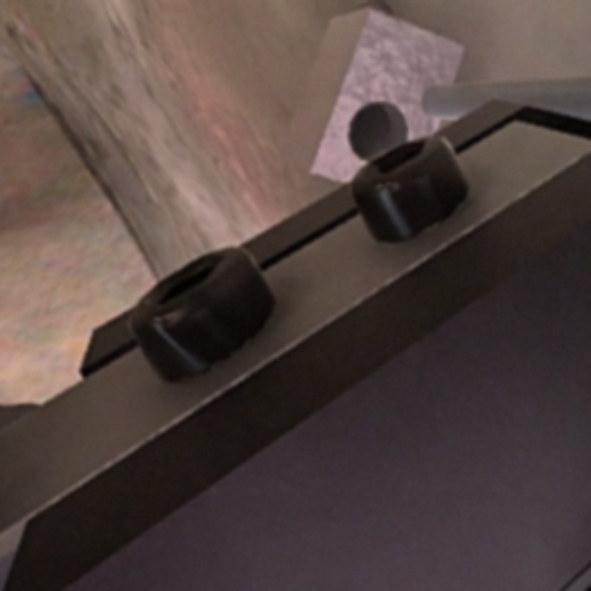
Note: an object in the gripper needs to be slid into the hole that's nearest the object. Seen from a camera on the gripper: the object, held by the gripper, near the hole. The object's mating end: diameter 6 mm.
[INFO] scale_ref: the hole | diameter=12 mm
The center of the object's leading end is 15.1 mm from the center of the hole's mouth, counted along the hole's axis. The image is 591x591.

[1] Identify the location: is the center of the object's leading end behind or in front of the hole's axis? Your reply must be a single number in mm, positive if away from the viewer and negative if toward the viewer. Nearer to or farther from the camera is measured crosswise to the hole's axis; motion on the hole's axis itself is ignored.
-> 3.8
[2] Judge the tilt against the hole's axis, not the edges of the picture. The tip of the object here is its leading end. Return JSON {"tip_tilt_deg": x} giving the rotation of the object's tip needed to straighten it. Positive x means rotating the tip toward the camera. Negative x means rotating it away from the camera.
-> {"tip_tilt_deg": -6.0}
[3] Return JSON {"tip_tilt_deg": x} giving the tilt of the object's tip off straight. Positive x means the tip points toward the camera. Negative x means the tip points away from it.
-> {"tip_tilt_deg": 6.0}
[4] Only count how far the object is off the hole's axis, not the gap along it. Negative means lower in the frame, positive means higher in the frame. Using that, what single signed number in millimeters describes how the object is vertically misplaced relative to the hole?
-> +7.3 mm
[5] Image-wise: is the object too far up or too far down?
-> Too far up
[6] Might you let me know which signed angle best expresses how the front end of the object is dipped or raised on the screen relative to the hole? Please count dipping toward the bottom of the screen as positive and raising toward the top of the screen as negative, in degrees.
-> +3.8°
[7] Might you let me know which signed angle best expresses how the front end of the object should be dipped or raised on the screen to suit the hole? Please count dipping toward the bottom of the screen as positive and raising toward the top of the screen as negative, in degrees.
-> -3.8°
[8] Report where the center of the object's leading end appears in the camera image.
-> (433, 101)
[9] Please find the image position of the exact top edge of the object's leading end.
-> (436, 84)
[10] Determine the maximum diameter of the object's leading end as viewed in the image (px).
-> 34 px
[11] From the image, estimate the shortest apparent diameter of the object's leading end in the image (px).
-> 30 px
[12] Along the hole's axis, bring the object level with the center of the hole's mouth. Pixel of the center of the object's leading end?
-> (405, 98)
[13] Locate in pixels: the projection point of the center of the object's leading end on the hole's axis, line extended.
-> (404, 139)
